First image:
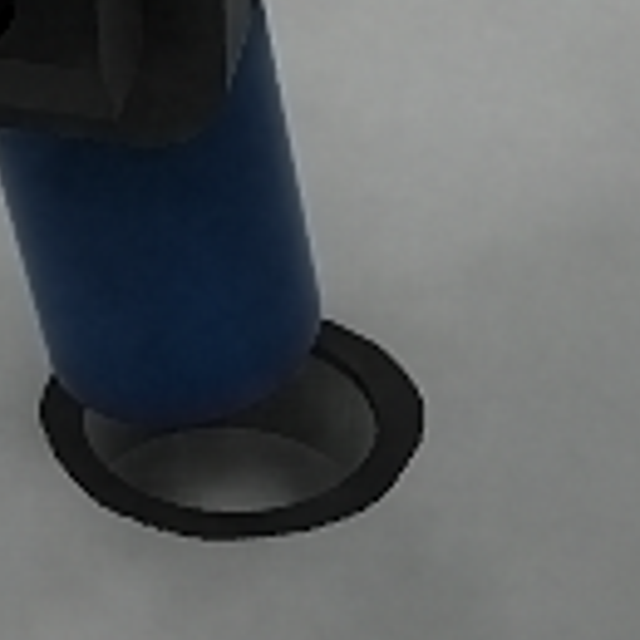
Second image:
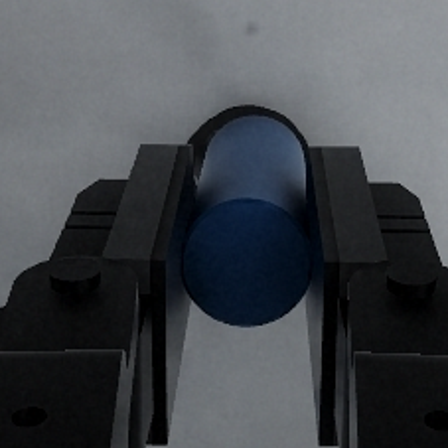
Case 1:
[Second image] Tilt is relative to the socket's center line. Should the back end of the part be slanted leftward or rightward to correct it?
It should be slanted rightward.
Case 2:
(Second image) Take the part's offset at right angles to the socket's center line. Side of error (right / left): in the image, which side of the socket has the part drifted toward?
Right
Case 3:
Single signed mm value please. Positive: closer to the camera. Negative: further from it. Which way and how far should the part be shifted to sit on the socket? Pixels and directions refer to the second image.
-2.5
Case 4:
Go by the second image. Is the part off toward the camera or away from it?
toward
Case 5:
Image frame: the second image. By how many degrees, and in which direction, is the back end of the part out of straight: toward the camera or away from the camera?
11°, toward the camera
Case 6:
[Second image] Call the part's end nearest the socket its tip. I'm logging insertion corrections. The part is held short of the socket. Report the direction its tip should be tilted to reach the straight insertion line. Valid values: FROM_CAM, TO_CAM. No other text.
TO_CAM
